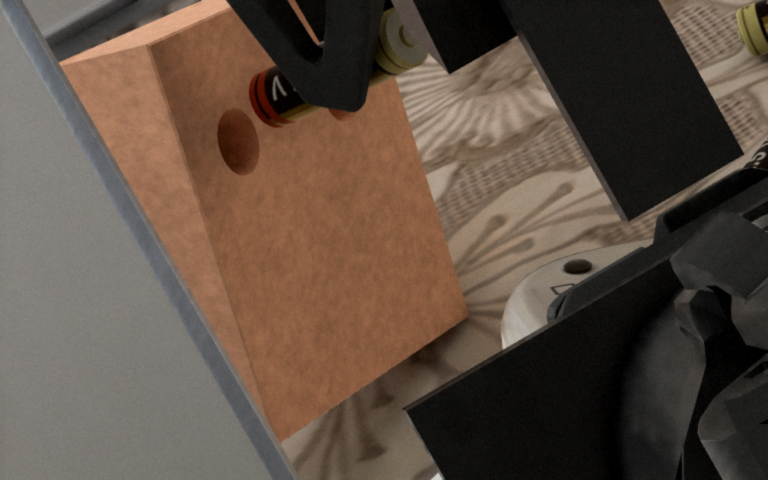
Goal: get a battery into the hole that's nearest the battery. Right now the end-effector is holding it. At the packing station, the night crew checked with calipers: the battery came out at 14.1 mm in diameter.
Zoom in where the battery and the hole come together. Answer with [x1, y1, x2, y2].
[100, 0, 480, 380]
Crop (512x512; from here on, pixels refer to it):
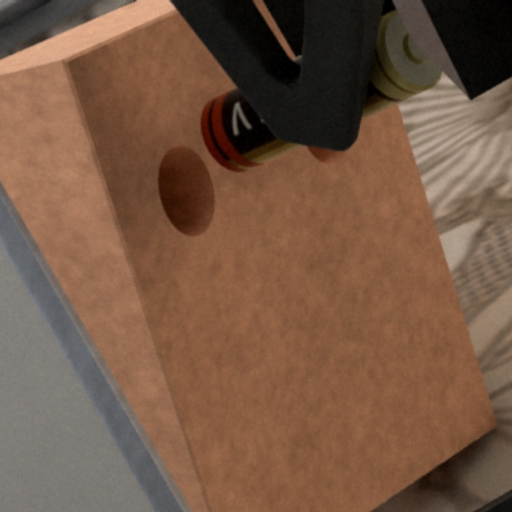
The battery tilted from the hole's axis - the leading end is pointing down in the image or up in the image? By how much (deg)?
8° down
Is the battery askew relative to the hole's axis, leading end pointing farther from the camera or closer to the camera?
farther
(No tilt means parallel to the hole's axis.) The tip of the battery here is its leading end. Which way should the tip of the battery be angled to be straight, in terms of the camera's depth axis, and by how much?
Toward the camera, 12°
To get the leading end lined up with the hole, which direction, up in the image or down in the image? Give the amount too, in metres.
0.0079 m down
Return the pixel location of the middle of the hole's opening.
[186, 191]
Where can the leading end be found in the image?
[229, 134]
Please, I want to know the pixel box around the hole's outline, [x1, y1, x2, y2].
[158, 145, 214, 236]
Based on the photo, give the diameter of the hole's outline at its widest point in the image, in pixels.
93
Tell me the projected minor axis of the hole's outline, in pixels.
54
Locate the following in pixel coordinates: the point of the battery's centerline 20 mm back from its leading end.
[303, 100]
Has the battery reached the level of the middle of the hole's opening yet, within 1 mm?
no
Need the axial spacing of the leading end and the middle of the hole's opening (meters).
0.0114
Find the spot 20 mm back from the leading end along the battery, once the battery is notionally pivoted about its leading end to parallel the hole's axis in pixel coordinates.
[323, 113]
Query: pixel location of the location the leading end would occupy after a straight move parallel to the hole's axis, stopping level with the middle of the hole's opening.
[177, 146]
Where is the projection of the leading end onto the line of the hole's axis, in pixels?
[238, 179]
